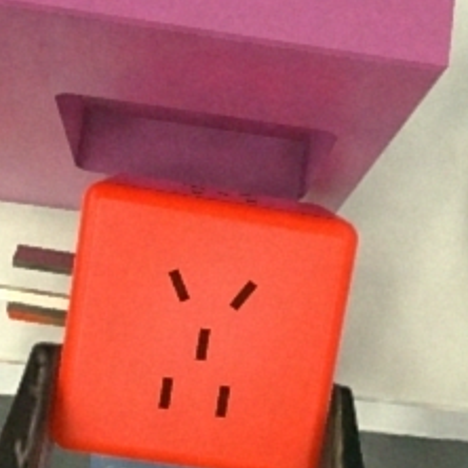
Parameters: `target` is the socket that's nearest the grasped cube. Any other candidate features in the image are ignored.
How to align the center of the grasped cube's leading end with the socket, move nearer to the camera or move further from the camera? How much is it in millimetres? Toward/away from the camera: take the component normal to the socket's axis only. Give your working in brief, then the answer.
Leading end at [223, 193], socket at [193, 153]
Gap along the axis ≈ 8.6 mm
Pushed straight in, it lands at [227, 159]
Its miss has a component of 0.9 px further from the camera
Scale that way ≈ 1.2 px/mm
Offset = 0.9 / 1.2 = 0.8 mm
So: nearer, 0.8 mm

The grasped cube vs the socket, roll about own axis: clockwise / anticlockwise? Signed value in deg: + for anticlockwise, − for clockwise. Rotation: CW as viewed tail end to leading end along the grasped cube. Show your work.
Across its leading end, its midline runs from [103, 174] to [340, 212]
Matched to the socket, that would run from [103, 174] to [340, 212]
So it's rolled about 0°
So: 0

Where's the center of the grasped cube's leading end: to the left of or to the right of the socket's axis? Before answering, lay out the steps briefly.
Leading end at [223, 193], socket at [193, 153]
Gap along the axis ≈ 8.6 mm
Pushed straight in, it lands at [227, 159]
Its miss has a component of 34.2 px to the right
Scale that way ≈ 4.12 px/mm
Offset = 34.2 / 4.12 = 8.3 mm
So: right

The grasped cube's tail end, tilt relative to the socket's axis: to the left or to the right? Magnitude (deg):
left, 1 degree

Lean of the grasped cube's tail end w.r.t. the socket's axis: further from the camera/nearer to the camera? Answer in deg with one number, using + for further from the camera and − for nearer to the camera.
18

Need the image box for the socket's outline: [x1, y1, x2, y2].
[52, 90, 342, 202]

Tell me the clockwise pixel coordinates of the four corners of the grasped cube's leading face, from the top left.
[89, 178], [114, 170], [326, 204], [358, 221]

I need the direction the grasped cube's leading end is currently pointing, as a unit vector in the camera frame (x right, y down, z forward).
[0.16, -0.97, -0.16]

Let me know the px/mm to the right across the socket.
4.1

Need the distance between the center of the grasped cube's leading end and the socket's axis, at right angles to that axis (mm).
8.3 mm
